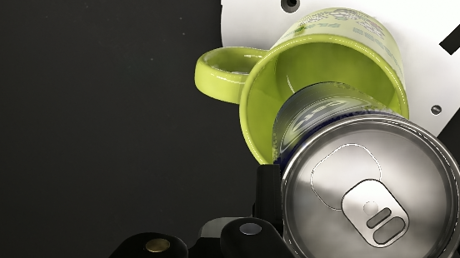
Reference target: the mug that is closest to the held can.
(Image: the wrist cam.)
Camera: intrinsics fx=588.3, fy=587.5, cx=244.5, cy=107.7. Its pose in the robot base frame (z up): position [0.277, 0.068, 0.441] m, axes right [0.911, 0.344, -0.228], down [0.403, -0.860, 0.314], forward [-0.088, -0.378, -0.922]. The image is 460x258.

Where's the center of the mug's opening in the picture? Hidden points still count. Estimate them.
[321, 118]
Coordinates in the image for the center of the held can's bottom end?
[328, 137]
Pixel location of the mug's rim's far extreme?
[301, 185]
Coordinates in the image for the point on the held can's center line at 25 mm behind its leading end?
[334, 148]
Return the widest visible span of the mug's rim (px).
158
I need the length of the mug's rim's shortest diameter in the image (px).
146
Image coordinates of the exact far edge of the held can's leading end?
[314, 190]
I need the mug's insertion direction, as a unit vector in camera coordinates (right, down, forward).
[0.23, -0.31, 0.92]
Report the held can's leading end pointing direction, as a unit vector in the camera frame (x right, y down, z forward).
[0.03, -0.13, 0.99]
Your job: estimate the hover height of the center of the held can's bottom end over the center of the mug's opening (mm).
34.9
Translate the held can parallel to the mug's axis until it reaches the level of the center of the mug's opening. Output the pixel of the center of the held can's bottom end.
[335, 112]
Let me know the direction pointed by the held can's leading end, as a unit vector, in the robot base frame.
[-0.11, -0.25, -0.96]
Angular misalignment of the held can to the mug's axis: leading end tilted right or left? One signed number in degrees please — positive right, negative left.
-8.3
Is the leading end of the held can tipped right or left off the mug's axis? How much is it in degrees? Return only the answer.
8.3° left
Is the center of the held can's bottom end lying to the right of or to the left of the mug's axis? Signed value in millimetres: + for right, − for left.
+5.7
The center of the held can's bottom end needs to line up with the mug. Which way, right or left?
left
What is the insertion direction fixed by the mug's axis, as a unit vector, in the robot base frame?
[0.00, 0.00, -1.00]
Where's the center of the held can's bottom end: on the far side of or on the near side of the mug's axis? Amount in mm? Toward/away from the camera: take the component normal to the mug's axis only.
5.2 mm to the near side
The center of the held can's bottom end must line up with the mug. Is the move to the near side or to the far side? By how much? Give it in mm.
5.2 mm to the far side
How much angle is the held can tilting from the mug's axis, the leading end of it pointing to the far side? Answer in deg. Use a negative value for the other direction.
+13.6
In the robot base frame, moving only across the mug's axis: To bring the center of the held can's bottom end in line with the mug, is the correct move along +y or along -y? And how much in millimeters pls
5.9 mm -y
